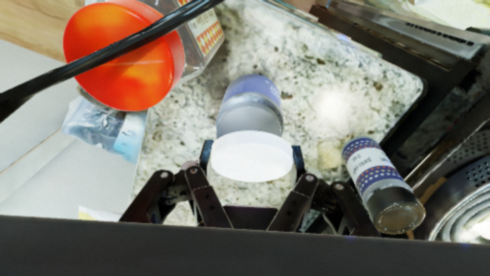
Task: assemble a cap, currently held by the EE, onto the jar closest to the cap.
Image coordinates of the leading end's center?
(251, 153)
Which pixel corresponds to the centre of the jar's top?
(248, 136)
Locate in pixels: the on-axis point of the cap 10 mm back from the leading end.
(251, 164)
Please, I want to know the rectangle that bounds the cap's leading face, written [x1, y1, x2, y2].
[211, 130, 292, 170]
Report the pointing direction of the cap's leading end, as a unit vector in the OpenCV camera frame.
[0.06, -0.84, 0.54]
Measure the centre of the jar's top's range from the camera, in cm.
22.5 cm
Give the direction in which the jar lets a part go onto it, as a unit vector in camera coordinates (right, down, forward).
[0.05, -0.53, 0.84]
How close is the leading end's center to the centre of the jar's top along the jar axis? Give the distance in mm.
25.1 mm
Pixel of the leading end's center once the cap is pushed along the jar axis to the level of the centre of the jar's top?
(252, 136)
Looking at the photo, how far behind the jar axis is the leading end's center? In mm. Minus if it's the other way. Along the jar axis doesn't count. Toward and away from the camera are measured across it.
0.3
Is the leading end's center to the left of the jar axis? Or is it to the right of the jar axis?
right
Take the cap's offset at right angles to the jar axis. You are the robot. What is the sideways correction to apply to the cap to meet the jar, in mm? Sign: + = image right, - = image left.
-3.5 mm
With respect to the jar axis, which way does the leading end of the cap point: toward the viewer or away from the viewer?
toward
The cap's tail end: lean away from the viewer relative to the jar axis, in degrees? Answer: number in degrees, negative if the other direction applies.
25
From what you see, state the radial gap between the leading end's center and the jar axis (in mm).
3.5
